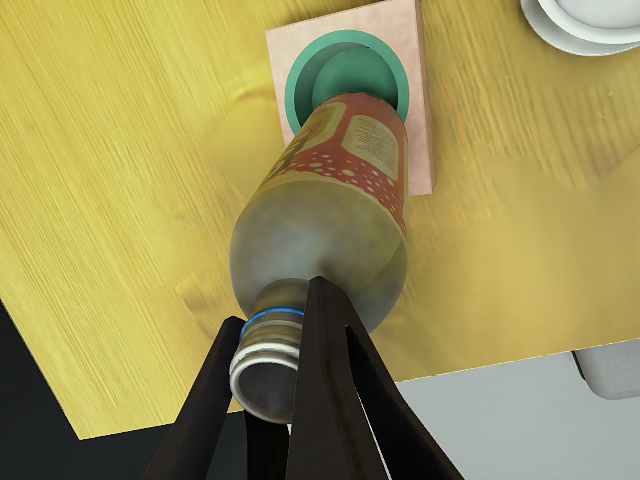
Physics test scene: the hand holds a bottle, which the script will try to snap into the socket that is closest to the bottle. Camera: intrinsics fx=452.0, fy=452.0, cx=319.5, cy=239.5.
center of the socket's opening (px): (344, 100)
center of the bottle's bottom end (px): (354, 145)
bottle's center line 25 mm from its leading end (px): (350, 159)
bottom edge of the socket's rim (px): (353, 154)
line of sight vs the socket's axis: 16 degrees
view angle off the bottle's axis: 19 degrees
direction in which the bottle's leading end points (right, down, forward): [0.17, -0.50, 0.85]
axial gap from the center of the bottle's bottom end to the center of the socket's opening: 10.9 mm
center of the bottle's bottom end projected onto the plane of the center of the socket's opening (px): (358, 143)
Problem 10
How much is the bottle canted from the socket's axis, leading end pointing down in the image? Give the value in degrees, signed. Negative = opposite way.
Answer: -14
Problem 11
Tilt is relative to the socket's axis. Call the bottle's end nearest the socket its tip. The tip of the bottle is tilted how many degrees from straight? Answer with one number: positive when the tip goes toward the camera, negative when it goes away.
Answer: -6°
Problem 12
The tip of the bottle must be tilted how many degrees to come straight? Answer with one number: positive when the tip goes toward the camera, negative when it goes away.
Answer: +6°
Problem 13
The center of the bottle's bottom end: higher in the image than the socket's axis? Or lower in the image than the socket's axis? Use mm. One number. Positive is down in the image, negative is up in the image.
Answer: +27.9
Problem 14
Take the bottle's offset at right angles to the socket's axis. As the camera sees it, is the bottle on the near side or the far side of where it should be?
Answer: the near side
